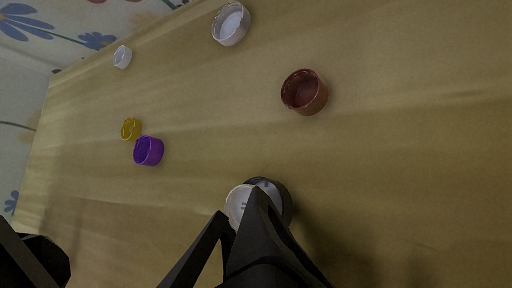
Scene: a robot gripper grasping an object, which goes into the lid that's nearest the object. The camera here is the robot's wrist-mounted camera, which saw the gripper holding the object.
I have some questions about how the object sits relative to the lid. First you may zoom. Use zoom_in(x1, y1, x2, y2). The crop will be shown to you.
zoom_in(190, 160, 310, 280)
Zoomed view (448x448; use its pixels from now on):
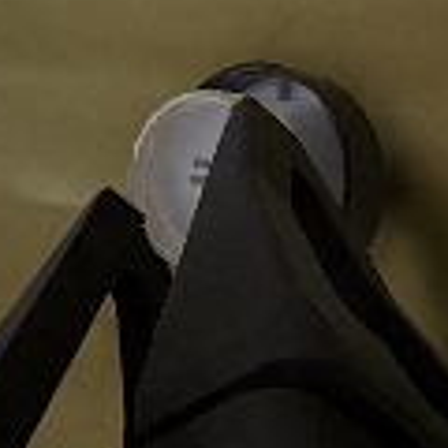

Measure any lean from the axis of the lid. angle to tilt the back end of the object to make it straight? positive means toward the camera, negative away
-9°

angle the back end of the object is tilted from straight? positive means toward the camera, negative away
+9°
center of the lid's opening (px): (247, 178)
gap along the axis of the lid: 4.9 mm
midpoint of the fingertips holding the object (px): (195, 165)
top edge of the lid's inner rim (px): (255, 66)
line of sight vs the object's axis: 27°
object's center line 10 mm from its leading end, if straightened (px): (197, 176)
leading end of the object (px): (231, 179)

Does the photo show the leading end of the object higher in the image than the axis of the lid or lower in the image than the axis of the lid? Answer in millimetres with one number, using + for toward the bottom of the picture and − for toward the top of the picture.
0.3

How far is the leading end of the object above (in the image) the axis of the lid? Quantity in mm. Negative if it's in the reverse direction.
-0.3
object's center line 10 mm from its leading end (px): (204, 179)
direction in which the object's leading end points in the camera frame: [0.45, 0.19, 0.87]
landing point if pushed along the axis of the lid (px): (247, 180)
